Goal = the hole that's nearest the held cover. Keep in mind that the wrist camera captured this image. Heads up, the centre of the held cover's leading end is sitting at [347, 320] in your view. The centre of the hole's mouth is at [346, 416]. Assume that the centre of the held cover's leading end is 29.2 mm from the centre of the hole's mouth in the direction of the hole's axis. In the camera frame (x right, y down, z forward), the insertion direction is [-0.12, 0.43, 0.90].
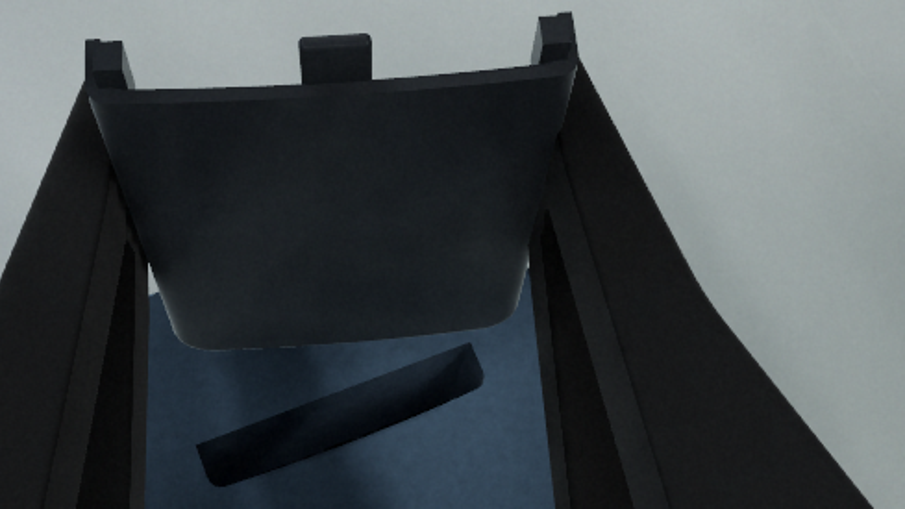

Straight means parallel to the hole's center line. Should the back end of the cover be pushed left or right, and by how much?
Right, 3.3°

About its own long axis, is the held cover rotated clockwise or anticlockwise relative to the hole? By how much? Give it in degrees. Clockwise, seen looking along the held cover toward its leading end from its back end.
Clockwise, 17.3°

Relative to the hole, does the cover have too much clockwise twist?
Yes.

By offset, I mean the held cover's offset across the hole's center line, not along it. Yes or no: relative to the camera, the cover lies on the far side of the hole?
Yes

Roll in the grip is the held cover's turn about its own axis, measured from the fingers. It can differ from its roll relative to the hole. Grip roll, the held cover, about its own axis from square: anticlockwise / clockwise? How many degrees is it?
Anticlockwise, 1.4°
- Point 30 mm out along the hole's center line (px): [356, 341]
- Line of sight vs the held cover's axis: 20.4°
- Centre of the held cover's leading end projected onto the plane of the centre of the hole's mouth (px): [339, 395]
